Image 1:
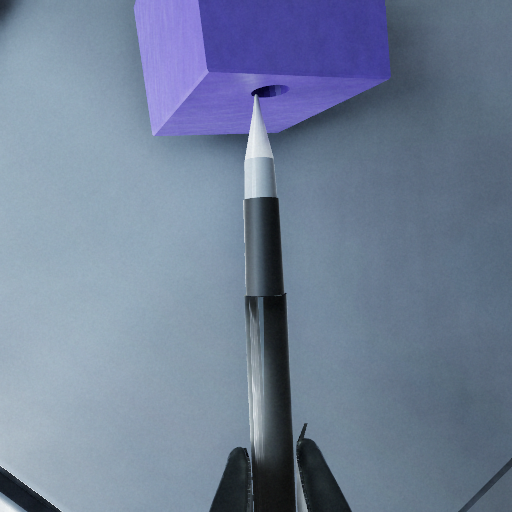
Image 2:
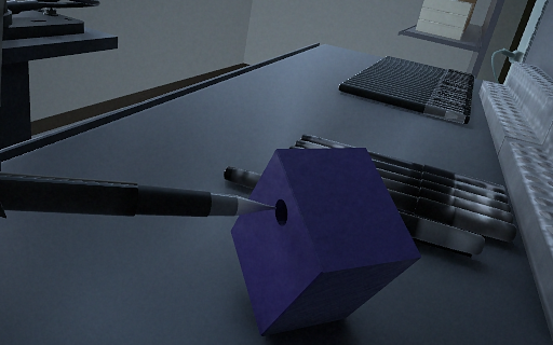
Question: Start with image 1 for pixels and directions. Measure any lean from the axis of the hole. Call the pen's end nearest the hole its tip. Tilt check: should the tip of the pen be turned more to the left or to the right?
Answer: left
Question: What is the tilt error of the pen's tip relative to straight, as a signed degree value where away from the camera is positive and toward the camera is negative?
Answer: +6°
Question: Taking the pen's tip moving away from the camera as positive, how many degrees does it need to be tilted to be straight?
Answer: -6°
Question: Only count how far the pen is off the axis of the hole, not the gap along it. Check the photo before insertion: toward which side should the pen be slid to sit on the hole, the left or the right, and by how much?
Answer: The right, 3.3 mm
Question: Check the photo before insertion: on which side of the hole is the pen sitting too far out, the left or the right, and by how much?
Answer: The left, 3.3 mm
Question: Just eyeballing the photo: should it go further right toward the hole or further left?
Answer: It should go further right.
